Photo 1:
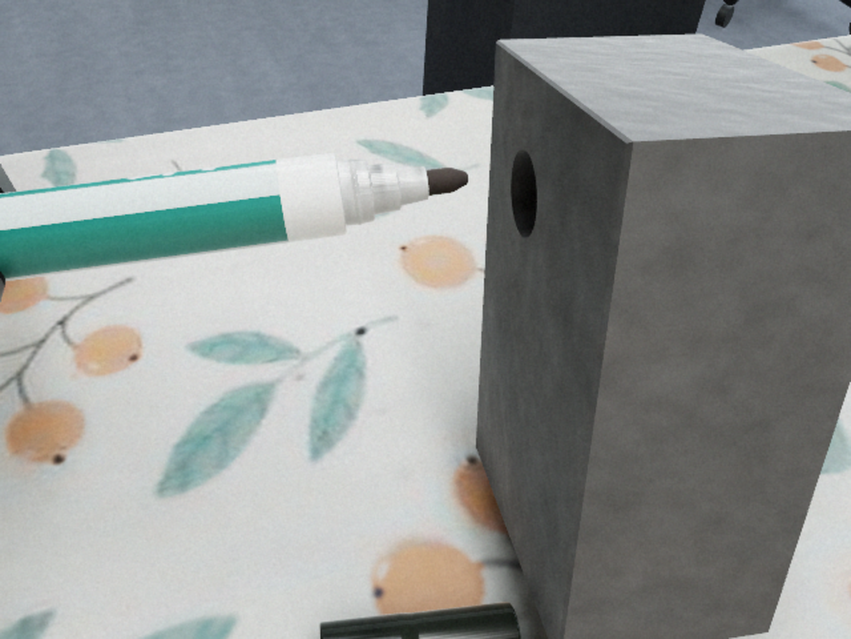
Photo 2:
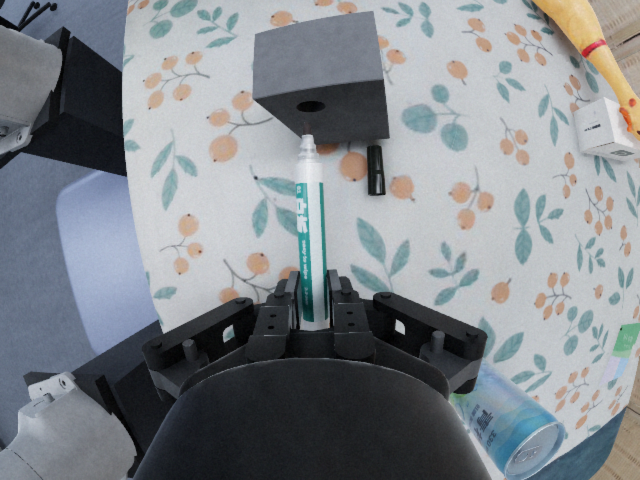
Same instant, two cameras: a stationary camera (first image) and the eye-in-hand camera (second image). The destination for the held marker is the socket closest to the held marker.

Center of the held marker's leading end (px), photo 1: (467, 177)
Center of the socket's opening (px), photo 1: (523, 194)
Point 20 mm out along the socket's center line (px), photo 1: (426, 200)
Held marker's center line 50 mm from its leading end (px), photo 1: (216, 210)
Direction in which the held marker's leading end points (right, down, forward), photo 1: [0.98, -0.14, 0.10]
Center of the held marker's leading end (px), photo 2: (306, 122)
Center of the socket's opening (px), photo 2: (311, 106)
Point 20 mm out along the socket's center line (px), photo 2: (312, 137)
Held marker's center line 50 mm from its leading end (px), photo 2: (310, 205)
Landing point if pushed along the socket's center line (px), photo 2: (306, 105)
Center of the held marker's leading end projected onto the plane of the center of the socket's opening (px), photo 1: (521, 174)
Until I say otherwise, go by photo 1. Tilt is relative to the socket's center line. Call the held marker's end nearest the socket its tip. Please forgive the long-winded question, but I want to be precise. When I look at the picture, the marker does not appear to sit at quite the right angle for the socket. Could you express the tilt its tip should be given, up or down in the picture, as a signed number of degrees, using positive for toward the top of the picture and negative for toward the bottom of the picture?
-4°
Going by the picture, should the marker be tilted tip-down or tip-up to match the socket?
tip-down
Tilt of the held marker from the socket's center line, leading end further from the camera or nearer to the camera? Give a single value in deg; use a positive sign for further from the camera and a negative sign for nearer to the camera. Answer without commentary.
-3
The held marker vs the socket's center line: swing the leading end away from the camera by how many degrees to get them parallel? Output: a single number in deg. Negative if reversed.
3
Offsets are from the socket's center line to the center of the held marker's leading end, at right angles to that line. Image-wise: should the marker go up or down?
Down
